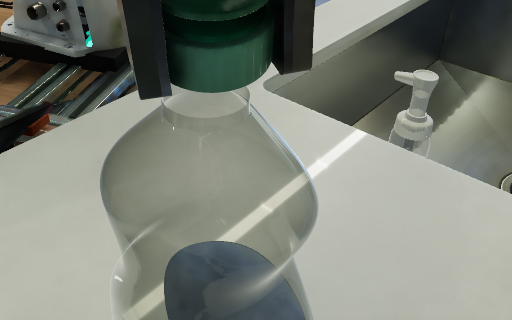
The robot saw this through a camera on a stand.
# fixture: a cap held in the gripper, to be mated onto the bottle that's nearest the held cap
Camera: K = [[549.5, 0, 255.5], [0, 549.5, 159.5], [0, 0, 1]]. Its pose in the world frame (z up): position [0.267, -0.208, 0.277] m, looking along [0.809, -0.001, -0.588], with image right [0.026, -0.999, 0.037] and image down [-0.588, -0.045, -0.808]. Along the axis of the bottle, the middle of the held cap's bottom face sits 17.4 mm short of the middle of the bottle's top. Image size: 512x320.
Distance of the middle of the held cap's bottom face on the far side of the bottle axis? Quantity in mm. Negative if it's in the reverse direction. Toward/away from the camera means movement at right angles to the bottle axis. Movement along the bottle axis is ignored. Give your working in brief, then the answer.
Lower end at (211, 52), bottle at (206, 108)
Gap along the axis ≈ 17.4 mm
Pushed straight on, it lands at (212, 113)
Its miss has a component of 4.9 px nearer to the camera
Scale that way ≈ 1.96 px/mm
Offset = 4.9 / 1.96 = 2.5 mm
So: -2.5
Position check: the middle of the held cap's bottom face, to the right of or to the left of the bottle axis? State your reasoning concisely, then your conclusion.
Lower end at (211, 52), bottle at (206, 108)
Gap along the axis ≈ 17.4 mm
Pushed straight on, it lands at (212, 113)
Its miss has a component of 6.5 px to the right
Scale that way ≈ 3.8 px/mm
Offset = 6.5 / 3.8 = 1.7 mm
So: Right
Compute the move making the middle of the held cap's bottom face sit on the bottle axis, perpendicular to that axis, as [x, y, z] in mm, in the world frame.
[2.3, 2.0, 0.0]
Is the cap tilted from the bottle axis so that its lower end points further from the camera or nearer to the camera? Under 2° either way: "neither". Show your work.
Lower end at (211, 52)
10 mm back along its center line: (210, 17)
If it were straight, that would be at (211, 12)
The difference has a component of 3.7 px nearer to the camera
At about 1.63 px/mm, that's 3.7 / 1.63 = 2.3 mm
Its top leans asin(2.3 / 10) = 13° that way, so its lower end points further from the camera
So: Further
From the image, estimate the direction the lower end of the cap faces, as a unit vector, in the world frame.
[0.23, 0.01, -0.97]
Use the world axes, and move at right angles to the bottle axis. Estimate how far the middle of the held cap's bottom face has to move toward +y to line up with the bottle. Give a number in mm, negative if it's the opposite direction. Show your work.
Move to the right ≈ -1.7 mm, along [0.10, -0.99, 0.00]
Move further from the camera ≈ 2.5 mm, along [0.99, 0.10, 0.00]
y: -1.7 × -0.99 + 2.5 × 0.1 = 1.9 mm
So: +1.9
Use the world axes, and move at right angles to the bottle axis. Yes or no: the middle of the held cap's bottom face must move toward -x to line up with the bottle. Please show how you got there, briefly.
Move to the right ≈ -1.7 mm, along [0.10, -0.99, 0.00]
Move further from the camera ≈ 2.5 mm, along [0.99, 0.10, 0.00]
x: -1.7 × 0.1 + 2.5 × 0.99 = 2.3 mm
So: No
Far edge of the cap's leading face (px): (210, 16)
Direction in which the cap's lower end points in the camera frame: [-0.04, 0.65, 0.76]
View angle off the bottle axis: 59°
